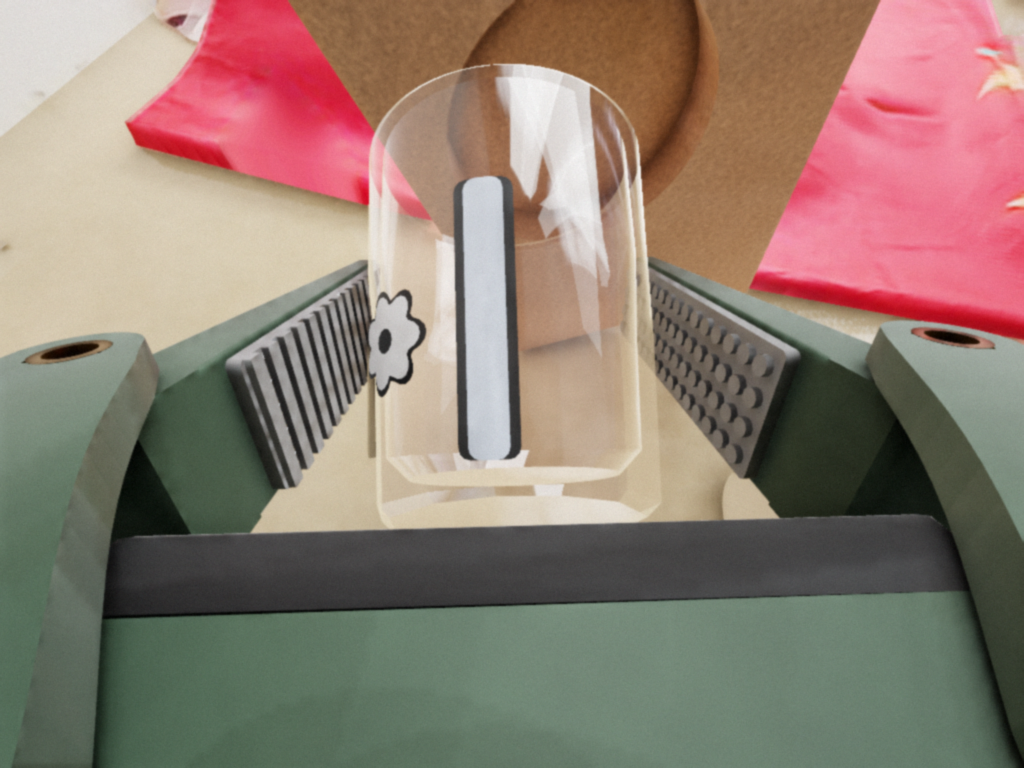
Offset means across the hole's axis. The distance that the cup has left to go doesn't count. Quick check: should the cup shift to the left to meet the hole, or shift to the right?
It should shift to the right.
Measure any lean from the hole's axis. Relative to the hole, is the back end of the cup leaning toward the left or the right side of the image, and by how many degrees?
Toward the left side, 9 degrees
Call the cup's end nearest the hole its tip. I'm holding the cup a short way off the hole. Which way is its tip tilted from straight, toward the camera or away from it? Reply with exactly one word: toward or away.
toward
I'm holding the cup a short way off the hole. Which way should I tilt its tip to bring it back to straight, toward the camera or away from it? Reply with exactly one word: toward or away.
away
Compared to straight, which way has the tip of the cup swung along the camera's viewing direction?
Toward the camera
